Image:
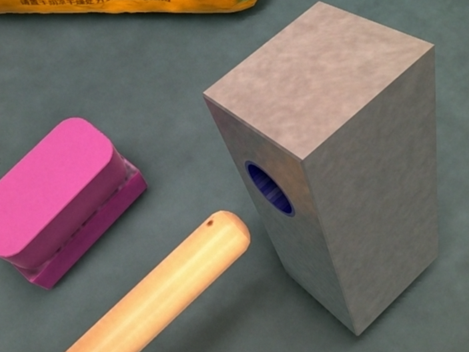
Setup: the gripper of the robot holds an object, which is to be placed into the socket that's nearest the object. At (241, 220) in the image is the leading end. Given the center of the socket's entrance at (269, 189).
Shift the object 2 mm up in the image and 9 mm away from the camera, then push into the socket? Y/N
No. That move goes the wrong way. Tilt the object's rear end 2 degrees up in the image and 7 degrees toward the camera, pivoting on its leading end. Shift the object 2 mm up in the image and 9 mm toward the camera. Then guide it straight in.
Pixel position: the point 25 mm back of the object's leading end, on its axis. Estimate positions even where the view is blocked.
(181, 277)
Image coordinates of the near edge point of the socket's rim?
(275, 183)
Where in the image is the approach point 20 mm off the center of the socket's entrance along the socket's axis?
(218, 233)
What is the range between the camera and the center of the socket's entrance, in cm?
15.4 cm
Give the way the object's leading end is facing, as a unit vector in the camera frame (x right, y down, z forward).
[0.73, -0.68, 0.09]
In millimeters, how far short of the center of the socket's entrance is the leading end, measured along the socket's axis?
11 mm
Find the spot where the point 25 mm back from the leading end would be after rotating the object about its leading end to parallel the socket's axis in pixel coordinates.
(178, 275)
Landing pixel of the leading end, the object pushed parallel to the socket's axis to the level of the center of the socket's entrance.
(267, 197)
